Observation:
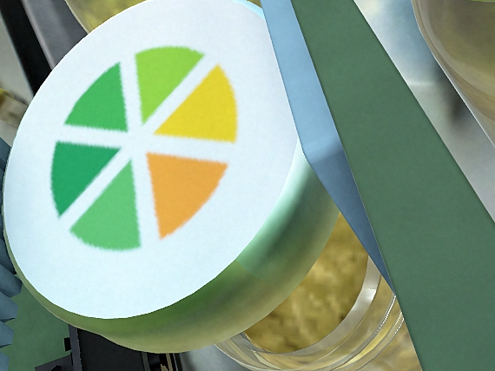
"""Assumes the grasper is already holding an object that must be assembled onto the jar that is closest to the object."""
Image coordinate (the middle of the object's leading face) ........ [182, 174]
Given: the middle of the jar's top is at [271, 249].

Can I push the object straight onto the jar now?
Not yet. Tilt the object's back end 7° toward the bottom of the picture, pivoting on its leading end. Shift the object 5.9 mm toward the bottom of the picture. Then push it straight on.

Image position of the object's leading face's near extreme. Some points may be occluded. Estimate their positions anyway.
[333, 234]

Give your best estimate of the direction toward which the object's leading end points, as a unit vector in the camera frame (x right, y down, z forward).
[0.50, 0.43, 0.75]

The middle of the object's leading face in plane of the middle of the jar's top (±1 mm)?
No

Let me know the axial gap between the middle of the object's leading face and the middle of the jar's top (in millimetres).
35.9

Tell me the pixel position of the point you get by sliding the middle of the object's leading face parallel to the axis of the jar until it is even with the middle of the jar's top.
[287, 222]

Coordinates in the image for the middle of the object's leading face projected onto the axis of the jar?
[161, 207]
